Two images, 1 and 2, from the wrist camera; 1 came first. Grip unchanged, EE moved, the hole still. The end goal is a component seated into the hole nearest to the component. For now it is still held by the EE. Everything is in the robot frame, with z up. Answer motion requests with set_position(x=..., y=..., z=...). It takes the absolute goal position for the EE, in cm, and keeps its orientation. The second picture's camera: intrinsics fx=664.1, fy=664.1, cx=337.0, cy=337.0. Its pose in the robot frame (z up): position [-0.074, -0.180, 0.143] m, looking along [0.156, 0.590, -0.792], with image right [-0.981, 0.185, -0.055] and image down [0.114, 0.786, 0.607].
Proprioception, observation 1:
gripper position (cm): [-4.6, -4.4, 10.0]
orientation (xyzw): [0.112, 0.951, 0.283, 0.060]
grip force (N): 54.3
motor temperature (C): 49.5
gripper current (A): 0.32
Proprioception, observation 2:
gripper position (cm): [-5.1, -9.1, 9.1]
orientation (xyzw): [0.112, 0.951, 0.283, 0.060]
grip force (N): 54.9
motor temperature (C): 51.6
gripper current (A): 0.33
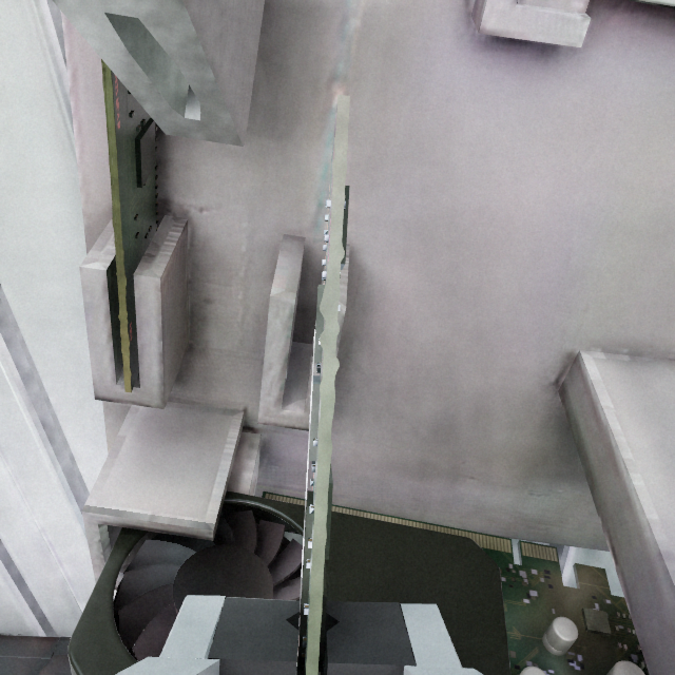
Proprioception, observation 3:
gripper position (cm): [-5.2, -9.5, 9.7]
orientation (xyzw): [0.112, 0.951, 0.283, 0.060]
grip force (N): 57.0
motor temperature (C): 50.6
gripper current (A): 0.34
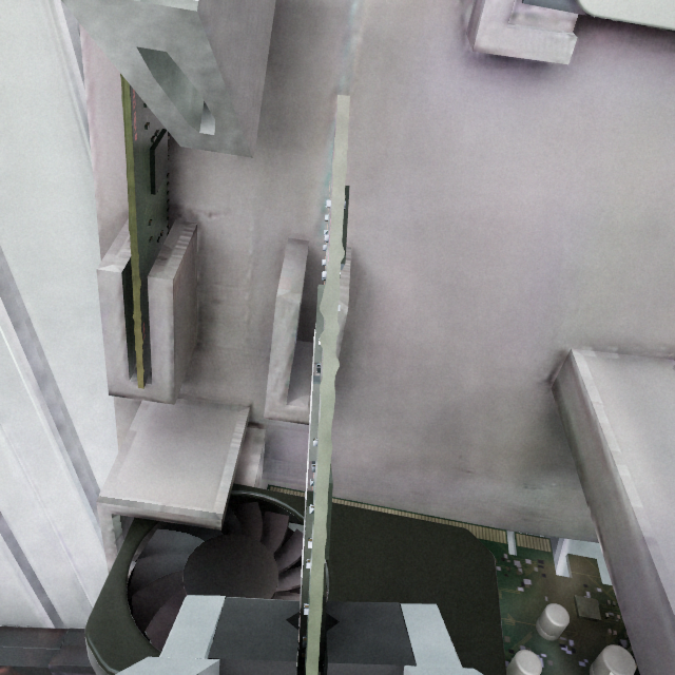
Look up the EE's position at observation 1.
[-4.6, -4.4, 10.0]

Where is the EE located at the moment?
[-5.2, -9.5, 9.7]

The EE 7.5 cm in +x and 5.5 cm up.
set_position(x=2.3, y=-9.5, z=15.2)

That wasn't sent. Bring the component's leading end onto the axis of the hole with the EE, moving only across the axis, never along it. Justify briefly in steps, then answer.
Now at [-5.2, -9.5, 9.7]
Move by [1.8, -0.7, 0.1]
x: -5.2 + 1.8 = -3.4
y: -9.5 - 0.7 = -10.2
z: 9.7 + 0.1 = 9.8
Answer: set_position(x=-3.4, y=-10.2, z=9.8)
